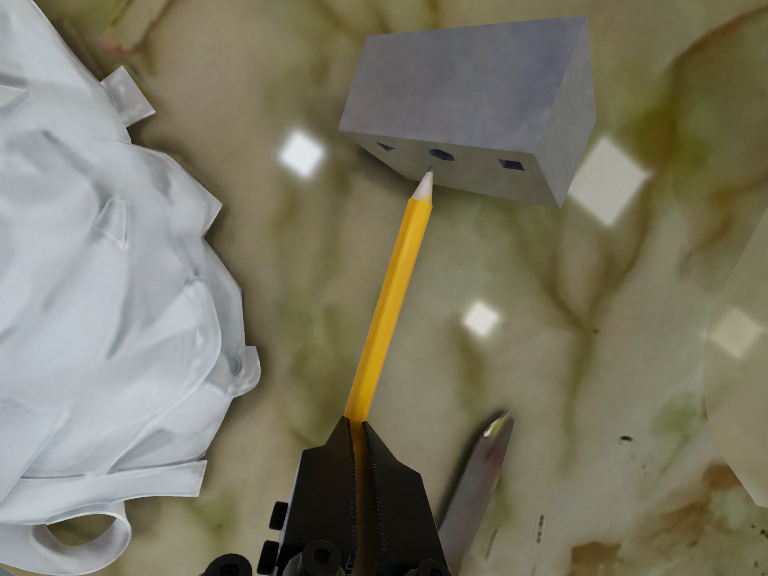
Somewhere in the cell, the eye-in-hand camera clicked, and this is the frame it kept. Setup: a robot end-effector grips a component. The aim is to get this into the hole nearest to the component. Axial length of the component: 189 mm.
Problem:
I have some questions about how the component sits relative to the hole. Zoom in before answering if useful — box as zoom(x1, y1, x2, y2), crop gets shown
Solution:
zoom(360, 100, 510, 250)
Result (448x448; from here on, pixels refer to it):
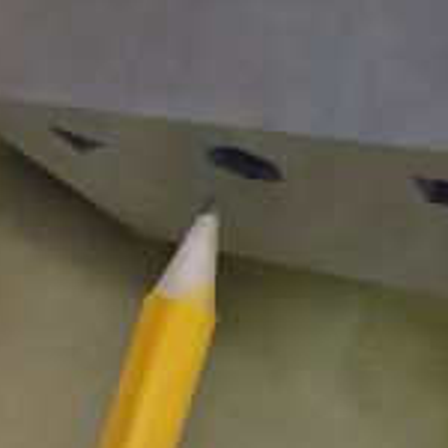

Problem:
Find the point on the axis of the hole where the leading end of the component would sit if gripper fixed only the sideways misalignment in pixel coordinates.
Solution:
(229, 205)

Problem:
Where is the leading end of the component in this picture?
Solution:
(214, 198)

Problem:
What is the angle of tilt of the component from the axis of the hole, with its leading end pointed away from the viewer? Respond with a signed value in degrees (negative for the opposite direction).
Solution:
-1

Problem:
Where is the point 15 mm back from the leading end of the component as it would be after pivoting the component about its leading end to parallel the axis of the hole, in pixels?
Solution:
(165, 338)

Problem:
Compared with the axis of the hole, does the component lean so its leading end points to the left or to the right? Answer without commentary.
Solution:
Left

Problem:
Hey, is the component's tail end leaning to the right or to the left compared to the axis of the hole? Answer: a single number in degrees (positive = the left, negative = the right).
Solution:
-2

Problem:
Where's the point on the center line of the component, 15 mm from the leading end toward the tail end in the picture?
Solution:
(171, 340)

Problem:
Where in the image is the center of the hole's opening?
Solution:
(243, 164)

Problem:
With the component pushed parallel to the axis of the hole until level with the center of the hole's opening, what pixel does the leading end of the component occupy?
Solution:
(229, 157)

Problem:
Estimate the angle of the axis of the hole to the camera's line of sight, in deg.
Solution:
74
